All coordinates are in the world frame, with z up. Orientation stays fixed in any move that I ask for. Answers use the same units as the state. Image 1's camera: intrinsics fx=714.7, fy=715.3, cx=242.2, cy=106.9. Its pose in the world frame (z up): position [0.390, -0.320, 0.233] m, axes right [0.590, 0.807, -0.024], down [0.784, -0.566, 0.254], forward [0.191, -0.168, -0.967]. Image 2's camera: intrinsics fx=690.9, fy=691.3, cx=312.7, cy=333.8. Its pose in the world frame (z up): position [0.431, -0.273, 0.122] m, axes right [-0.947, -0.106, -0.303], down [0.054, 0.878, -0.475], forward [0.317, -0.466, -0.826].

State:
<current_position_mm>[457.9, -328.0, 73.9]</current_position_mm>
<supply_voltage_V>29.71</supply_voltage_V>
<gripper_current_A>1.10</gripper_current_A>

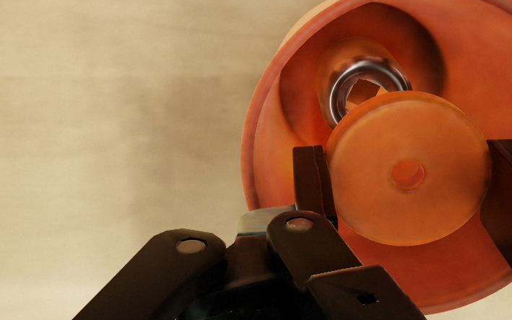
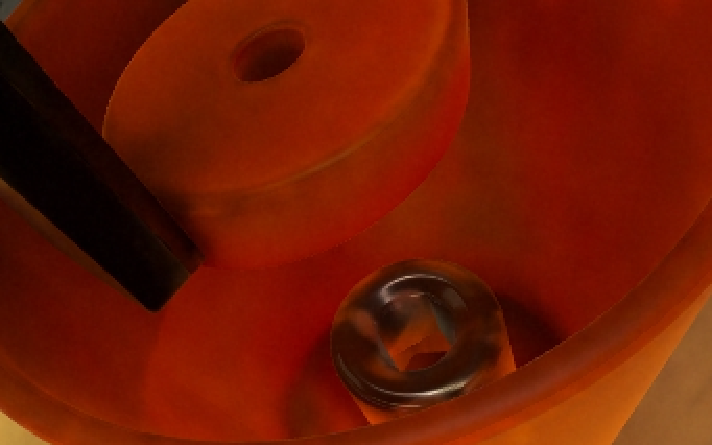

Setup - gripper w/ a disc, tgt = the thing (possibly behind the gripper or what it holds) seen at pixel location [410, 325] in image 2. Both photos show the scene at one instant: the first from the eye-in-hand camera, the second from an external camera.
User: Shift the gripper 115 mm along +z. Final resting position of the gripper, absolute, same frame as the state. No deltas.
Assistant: [457.9, -328.0, 188.9]
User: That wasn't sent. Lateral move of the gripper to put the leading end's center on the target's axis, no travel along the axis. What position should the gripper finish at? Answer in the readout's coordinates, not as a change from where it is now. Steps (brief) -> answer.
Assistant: Now at [457.9, -328.0, 73.9]
Move by [-4.4, 0.6, 0.0]
x: 457.9 - 4.4 = 453.5
y: -328.0 + 0.6 = -327.4
z: 73.9 + 0.0 = 73.9
Final answer: [453.5, -327.4, 73.9]
